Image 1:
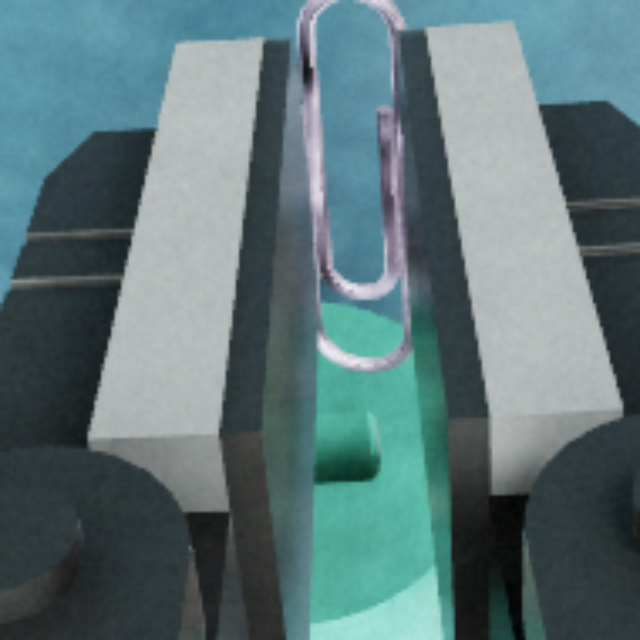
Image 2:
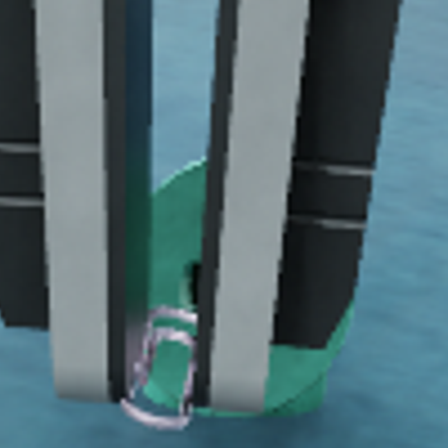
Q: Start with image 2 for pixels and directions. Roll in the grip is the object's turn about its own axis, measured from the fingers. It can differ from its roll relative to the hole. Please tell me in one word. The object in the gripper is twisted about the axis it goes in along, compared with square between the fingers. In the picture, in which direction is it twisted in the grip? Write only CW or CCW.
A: CW
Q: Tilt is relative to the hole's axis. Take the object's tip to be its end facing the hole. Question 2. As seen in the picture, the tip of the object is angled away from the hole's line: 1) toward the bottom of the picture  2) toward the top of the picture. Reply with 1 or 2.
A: 2
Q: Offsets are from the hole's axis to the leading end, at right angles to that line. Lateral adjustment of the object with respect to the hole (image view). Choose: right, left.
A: Right
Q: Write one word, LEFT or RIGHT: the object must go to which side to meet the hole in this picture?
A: RIGHT
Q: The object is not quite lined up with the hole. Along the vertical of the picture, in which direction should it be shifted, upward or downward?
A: Upward
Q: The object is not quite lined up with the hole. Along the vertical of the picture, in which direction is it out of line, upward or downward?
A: Downward
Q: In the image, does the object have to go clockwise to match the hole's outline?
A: No.
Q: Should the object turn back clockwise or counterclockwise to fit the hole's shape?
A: counterclockwise
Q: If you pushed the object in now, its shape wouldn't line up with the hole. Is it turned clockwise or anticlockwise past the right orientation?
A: It's turned clockwise past it.
